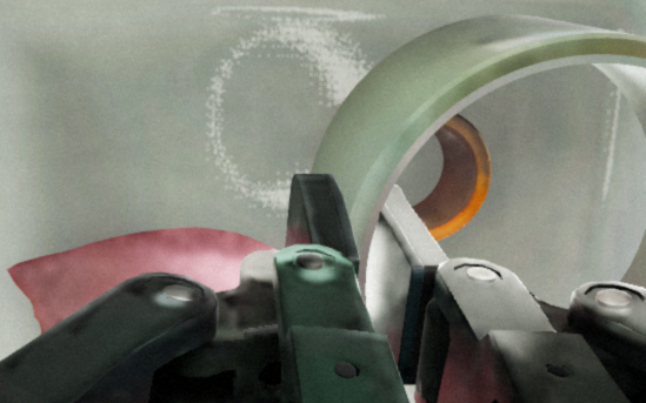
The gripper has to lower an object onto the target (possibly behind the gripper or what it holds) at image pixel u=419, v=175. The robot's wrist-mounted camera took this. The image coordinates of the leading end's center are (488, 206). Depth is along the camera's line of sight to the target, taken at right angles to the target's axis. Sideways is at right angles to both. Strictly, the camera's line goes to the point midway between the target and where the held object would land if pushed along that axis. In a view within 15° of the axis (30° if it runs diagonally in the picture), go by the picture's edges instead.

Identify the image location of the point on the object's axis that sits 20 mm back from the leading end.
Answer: (520, 233)
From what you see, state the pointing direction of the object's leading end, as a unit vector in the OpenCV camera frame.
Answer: [-0.01, -0.26, 0.96]
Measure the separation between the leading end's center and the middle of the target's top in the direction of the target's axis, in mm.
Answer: 70.1
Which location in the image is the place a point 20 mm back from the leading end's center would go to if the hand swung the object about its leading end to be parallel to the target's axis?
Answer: (532, 226)
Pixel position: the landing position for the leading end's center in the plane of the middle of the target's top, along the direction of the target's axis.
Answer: (386, 158)
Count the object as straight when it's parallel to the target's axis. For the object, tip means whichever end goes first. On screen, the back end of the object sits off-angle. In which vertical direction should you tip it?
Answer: Up
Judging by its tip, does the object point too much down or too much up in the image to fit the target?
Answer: up
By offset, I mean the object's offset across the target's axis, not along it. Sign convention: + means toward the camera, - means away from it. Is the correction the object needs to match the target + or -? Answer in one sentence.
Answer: The correction is -.
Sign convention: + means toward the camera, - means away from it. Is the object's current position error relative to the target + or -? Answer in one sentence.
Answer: The error is +.
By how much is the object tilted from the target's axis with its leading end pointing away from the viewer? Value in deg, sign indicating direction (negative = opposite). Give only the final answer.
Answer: 4
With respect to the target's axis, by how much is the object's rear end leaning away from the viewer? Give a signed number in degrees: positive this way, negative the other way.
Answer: -4
